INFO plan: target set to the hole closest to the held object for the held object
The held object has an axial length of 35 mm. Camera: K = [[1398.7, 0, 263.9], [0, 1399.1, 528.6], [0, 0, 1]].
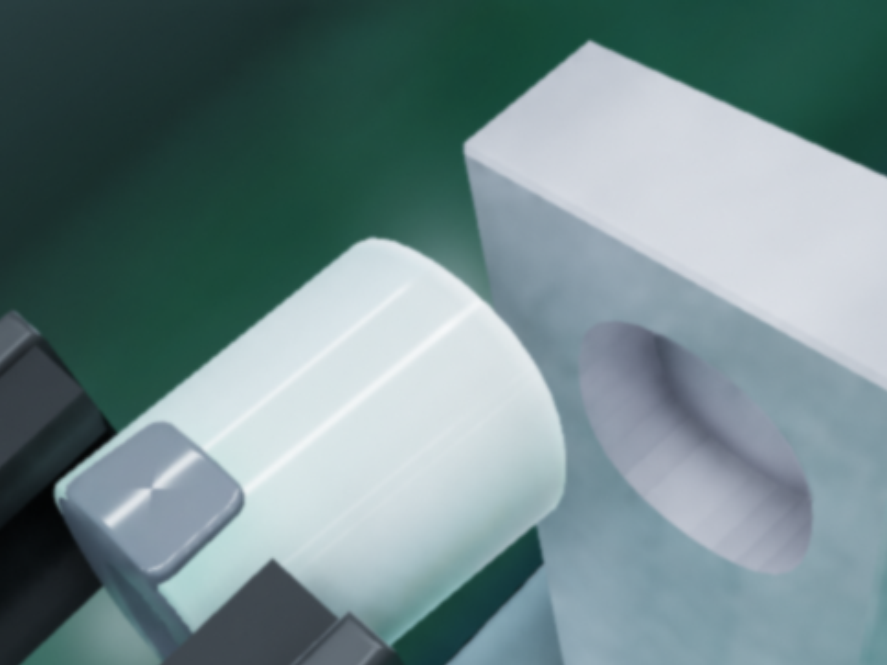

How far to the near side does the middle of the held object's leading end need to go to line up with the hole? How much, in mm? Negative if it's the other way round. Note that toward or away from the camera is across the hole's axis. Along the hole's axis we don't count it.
-6.6
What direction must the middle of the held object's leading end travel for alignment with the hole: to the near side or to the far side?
Far side
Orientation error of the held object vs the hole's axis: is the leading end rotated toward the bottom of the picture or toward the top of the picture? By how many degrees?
Down, 1°
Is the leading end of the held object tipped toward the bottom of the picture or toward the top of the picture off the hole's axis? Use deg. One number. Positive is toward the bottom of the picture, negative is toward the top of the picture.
1
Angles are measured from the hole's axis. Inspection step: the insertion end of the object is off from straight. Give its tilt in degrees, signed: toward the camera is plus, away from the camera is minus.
-2°
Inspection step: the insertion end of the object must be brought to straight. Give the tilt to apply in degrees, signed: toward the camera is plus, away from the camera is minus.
2°
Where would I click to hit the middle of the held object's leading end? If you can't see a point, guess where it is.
[454, 379]
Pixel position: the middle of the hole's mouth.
[688, 451]
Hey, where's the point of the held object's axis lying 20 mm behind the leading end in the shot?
[288, 515]
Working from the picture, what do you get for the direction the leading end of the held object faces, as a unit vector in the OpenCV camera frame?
[0.75, -0.62, 0.23]
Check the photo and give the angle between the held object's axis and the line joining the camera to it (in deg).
67°
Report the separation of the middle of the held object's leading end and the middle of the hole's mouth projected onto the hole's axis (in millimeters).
15.0 mm
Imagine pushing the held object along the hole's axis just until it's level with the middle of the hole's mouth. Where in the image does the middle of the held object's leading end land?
[571, 278]
